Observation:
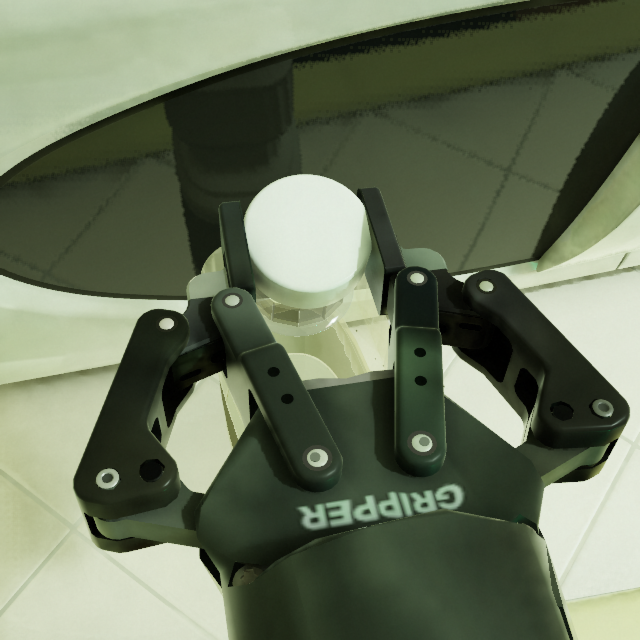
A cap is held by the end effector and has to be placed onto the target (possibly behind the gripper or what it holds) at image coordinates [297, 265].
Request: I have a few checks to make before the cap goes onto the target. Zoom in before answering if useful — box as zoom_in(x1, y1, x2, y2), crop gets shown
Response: zoom_in(200, 160, 440, 400)
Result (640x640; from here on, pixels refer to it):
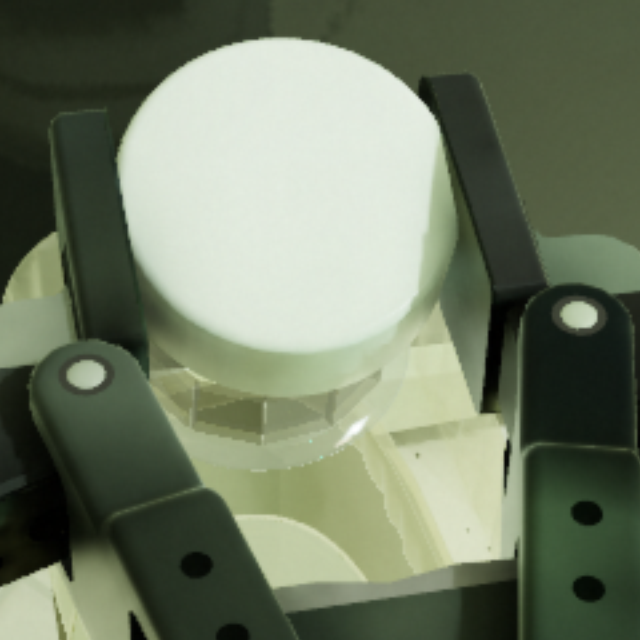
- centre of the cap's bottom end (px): (279, 239)
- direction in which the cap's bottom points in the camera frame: [-0.10, 0.35, 0.93]
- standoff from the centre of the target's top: 8.6 mm
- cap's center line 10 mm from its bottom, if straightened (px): (283, 191)
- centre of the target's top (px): (259, 281)
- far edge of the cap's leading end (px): (291, 91)
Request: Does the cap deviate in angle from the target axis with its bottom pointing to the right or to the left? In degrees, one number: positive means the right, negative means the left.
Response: -2.7
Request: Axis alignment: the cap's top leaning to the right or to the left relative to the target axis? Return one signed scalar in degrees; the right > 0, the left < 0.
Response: 2.7
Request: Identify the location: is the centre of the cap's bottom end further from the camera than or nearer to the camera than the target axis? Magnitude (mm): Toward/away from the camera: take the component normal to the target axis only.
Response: further, 0.5 mm
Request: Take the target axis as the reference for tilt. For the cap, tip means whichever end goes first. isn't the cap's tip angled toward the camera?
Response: no
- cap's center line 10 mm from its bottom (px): (286, 202)
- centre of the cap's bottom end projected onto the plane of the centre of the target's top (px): (276, 279)
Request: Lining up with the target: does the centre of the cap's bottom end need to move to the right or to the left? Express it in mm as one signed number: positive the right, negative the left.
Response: -2.1
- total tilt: 9.3°
